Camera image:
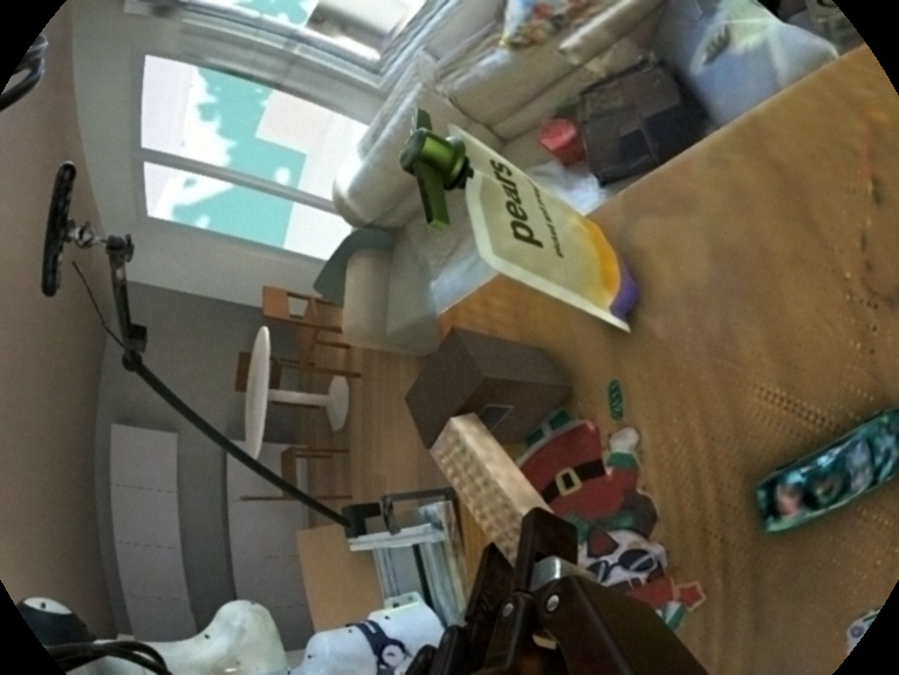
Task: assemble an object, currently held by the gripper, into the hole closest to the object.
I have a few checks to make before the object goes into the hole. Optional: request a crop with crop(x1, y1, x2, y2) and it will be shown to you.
crop(350, 380, 580, 610)
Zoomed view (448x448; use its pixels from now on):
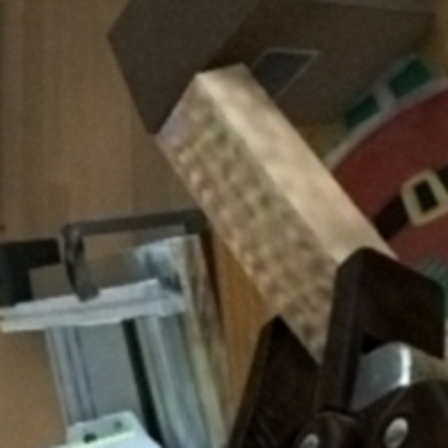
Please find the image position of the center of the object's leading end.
(197, 101)
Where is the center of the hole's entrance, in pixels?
(261, 87)
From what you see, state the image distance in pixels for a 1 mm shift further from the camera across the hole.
1.7
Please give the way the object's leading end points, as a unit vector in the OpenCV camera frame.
[-0.53, -0.63, 0.57]
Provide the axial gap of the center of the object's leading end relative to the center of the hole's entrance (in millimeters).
3 mm
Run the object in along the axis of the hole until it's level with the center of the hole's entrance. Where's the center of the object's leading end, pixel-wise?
(192, 90)
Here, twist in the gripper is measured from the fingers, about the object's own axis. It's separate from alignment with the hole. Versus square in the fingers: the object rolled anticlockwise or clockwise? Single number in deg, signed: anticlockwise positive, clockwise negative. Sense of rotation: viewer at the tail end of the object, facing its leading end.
5
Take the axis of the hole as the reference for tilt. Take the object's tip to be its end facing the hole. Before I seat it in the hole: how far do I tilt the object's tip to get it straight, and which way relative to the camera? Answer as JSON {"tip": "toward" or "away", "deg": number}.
{"tip": "away", "deg": 6}
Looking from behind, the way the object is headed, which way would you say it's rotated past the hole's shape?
Counterclockwise.
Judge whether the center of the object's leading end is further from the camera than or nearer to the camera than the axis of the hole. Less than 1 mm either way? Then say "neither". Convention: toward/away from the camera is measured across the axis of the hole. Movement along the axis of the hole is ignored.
nearer
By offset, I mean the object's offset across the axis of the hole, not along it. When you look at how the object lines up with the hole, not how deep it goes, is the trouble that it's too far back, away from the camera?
No
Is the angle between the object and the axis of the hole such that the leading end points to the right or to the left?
left
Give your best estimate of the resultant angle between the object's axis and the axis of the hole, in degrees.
10 deg
